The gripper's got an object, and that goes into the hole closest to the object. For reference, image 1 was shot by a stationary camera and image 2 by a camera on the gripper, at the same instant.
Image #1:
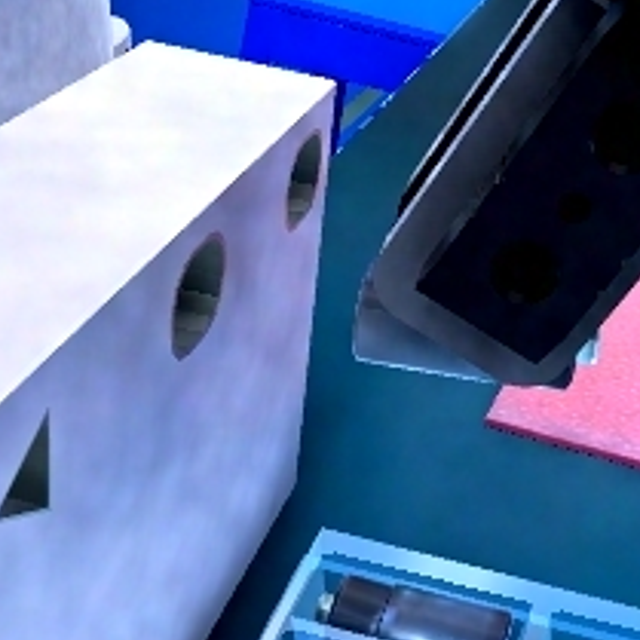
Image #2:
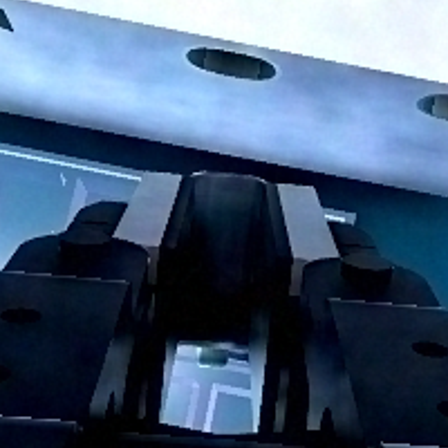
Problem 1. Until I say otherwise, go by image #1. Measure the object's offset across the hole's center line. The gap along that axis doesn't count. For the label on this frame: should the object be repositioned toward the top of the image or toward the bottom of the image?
Bottom

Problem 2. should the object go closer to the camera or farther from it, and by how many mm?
closer to the camera, 1.7 mm

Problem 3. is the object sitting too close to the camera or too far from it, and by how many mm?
too far from the camera, 1.7 mm

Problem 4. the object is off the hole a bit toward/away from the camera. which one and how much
away, 1.7 mm

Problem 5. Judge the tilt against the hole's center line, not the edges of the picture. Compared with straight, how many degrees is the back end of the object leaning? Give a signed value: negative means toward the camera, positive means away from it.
+4°

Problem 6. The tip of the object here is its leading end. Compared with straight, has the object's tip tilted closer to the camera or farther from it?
Closer to the camera.

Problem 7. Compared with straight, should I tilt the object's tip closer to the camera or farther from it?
Farther from the camera.

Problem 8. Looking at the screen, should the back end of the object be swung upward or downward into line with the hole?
downward
